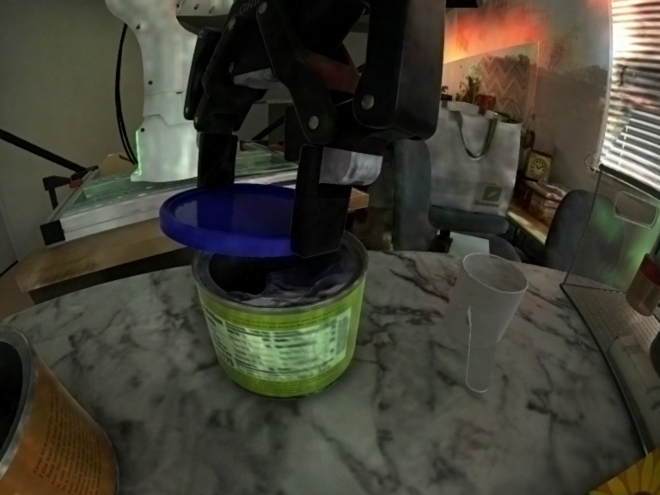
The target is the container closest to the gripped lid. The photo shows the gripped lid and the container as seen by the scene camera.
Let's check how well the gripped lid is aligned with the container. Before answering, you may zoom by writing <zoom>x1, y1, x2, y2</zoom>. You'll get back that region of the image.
<zoom>130, 30, 490, 390</zoom>
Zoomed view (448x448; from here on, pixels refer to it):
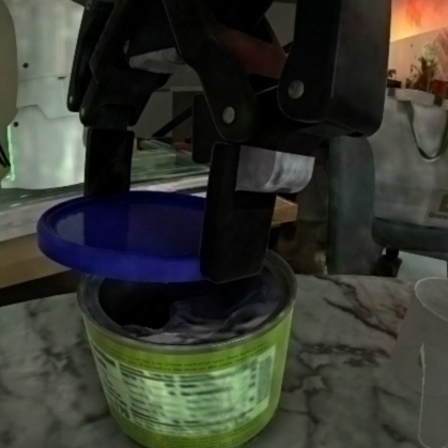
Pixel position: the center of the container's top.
[186, 274]
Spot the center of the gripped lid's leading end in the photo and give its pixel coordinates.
[152, 233]
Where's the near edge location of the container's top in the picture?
[198, 348]
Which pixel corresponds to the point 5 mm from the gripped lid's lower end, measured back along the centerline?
[153, 221]
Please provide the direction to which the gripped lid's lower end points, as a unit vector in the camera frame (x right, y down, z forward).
[-0.14, 0.91, 0.39]
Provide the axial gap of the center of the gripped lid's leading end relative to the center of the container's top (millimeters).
13.8 mm
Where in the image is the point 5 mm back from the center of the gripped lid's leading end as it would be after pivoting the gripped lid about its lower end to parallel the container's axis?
[151, 221]
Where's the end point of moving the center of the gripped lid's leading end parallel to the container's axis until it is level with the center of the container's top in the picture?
[155, 266]
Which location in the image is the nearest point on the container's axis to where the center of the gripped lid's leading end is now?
[185, 240]
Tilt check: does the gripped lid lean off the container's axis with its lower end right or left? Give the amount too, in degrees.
left, 6 deg
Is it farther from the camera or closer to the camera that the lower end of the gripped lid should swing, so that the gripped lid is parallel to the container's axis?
farther
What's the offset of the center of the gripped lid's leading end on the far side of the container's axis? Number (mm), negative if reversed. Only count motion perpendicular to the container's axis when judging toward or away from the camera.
+8.3
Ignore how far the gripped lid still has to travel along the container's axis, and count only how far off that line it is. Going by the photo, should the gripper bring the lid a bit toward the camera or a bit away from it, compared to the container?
A bit toward the camera, 8.3 mm.
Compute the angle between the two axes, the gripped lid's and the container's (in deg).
8 deg
